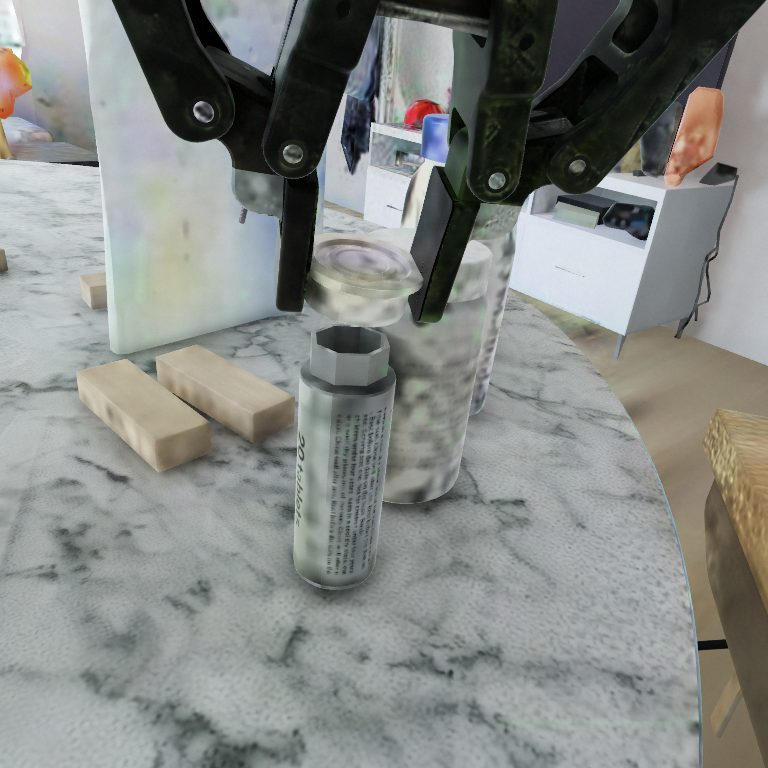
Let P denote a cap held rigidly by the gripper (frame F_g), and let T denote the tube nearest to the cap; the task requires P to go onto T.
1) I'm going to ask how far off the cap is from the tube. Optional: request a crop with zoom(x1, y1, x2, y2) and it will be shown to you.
zoom(290, 230, 430, 370)
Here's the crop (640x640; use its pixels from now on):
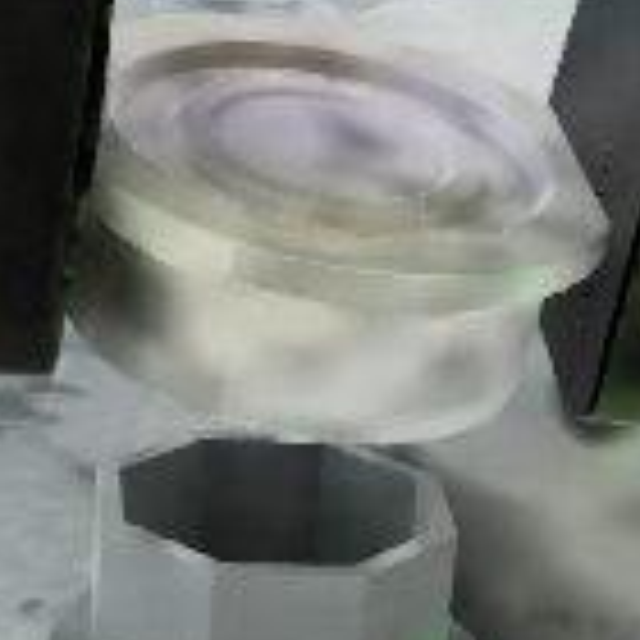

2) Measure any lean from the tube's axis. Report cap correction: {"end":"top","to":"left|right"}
{"end":"top","to":"left"}

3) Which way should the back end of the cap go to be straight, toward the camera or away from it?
Away from the camera, by 6.2°.

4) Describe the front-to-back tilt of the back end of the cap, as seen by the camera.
Leaning toward the camera

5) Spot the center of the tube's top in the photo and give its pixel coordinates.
(274, 499)

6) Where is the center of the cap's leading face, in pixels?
(292, 328)

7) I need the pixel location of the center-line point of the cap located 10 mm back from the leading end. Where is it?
(323, 179)

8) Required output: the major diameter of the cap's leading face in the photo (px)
467 px

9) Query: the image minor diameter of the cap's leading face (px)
208 px

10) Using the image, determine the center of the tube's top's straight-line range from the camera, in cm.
18.4 cm

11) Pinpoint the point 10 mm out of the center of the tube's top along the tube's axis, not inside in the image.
(285, 350)

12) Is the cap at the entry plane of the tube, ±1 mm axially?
No

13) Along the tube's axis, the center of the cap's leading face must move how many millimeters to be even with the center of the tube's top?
11 mm

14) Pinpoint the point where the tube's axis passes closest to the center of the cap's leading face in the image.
(287, 330)
